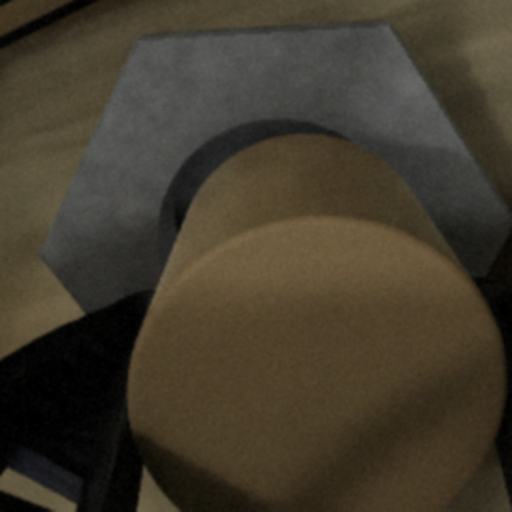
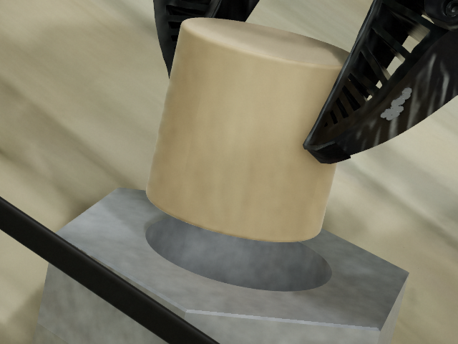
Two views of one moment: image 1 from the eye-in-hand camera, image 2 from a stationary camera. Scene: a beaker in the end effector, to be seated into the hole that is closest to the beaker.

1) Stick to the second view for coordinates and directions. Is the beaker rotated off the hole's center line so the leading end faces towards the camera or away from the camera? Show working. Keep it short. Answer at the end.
Leading end at [233, 211]
50 mm back along its center line: [267, 61]
If it were straight, that would be at [266, 63]
The difference has a component of 1.2 px away from the camera
At about 0.66 px/mm, that's 1.2 / 0.66 = 1.8 mm
Its back end leans asin(1.8 / 50) = 2° that way, so its leading end points towards the camera
Final answer: towards
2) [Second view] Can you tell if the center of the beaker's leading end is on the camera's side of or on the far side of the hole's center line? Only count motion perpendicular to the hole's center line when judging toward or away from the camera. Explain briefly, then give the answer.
The second view: leading end at [233, 211], hole at [238, 252]
The first view: leading end at [304, 252], hole at [280, 238]
Let g be the gap along the axis, d the offset away from the second view's camera, and s the offset to the right in the second view
s ≈ -4.8 mm
In the second view it looks 12.5 mm out along the axis: 0.94 g + 0.33 d = 12.5
In the first view it looks 6.0 mm across the axis (right is positive): 0.74 d - 0.68 s = 6.0
Solving: g = 12.0 mm, d = 3.7 mm
Final answer: far side
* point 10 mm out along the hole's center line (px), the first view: [279, 253]
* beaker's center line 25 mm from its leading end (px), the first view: [310, 302]
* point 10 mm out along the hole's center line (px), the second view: [245, 223]
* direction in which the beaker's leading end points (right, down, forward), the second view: [-0.21, 0.95, 0.24]
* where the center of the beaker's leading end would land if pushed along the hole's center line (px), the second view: [225, 245]
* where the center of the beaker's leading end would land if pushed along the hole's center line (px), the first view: [303, 235]
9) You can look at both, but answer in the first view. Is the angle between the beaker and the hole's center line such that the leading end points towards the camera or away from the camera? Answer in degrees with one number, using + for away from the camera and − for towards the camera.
-2
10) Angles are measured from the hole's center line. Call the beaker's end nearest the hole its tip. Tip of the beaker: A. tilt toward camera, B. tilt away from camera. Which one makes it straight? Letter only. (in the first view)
B
